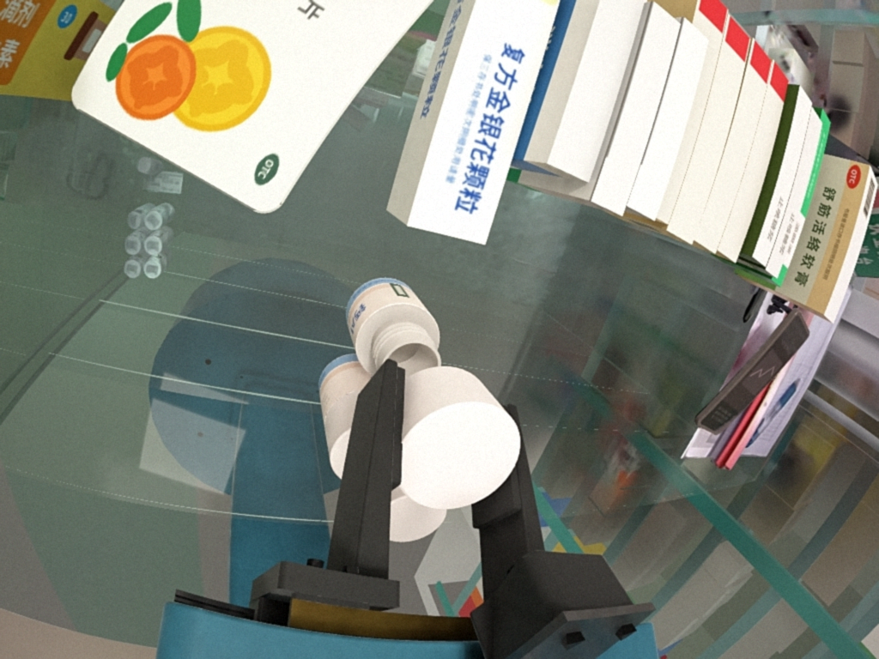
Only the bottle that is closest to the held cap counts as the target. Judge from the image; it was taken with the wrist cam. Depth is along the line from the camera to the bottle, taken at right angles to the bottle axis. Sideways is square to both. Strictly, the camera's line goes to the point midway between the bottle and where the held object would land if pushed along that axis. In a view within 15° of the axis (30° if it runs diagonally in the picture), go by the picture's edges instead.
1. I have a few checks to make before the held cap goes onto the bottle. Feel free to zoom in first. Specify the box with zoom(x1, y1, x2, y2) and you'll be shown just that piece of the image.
zoom(310, 300, 510, 500)
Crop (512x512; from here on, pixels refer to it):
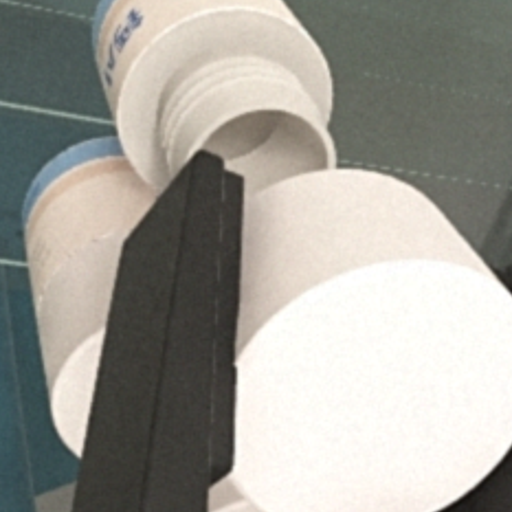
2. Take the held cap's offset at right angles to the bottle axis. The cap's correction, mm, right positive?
1 mm
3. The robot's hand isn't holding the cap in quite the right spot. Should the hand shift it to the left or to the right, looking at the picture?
It should shift it to the right.
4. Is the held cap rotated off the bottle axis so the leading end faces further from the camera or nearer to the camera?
further
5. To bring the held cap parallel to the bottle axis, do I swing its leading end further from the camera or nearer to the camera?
nearer
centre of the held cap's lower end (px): (324, 301)
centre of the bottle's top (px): (260, 173)
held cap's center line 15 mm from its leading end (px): (357, 360)
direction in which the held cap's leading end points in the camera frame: [-0.28, -0.32, 0.90]
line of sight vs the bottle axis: 33°
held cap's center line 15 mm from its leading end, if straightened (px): (360, 369)
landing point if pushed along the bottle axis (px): (258, 177)
